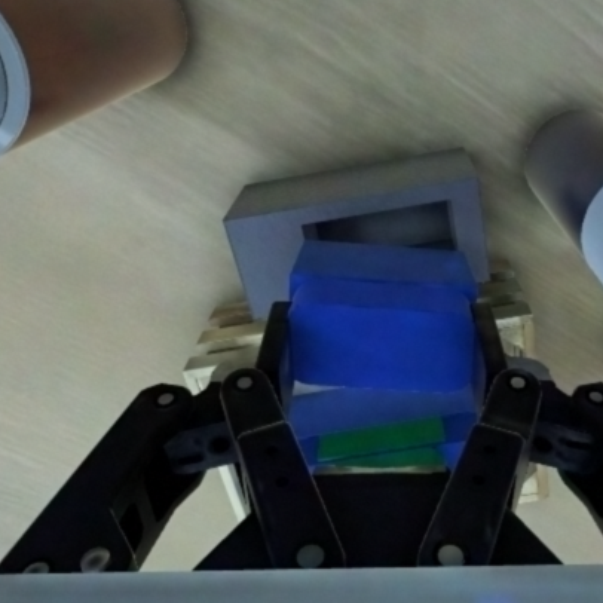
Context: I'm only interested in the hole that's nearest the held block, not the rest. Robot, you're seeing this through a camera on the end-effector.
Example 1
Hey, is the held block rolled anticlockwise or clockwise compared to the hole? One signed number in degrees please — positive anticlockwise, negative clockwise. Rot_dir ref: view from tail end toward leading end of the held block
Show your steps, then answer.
Across its leading end, its midline runs from (302, 277) to (460, 288)
Matched to the hole, that would run from (304, 295) to (460, 269)
So it's rolled about 15° clockwise
Final answer: -15

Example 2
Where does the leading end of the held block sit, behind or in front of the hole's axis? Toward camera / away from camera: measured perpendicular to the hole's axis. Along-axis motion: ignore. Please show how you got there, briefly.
Leading end at (381, 282), hole at (382, 246)
Gap along the axis ≈ 24.3 mm
Pushed straight in, it lands at (381, 258)
Its miss has a component of 11.2 px away from the viewer
Scale that way ≈ 2.15 px/mm
Offset = 11.2 / 2.15 = 5.2 mm
Final answer: Behind

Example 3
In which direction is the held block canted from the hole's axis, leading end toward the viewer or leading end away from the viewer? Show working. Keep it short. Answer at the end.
If it were straight, the held block would be seen about 26° from end-on
It's seen about 21° from end-on
Its tail end leans 26 - 21 = 5° toward the viewer, so its leading end points away from the viewer
Final answer: Away

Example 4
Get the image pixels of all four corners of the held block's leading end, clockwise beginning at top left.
(303, 239), (465, 251), (456, 323), (301, 313)

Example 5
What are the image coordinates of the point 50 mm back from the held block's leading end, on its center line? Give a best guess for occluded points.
(381, 338)

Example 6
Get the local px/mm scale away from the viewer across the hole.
2.2

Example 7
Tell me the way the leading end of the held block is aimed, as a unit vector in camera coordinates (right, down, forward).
[-0.02, -0.35, 0.94]

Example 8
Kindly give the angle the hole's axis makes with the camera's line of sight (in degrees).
23°

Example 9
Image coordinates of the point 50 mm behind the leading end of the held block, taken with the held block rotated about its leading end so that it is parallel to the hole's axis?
(383, 350)
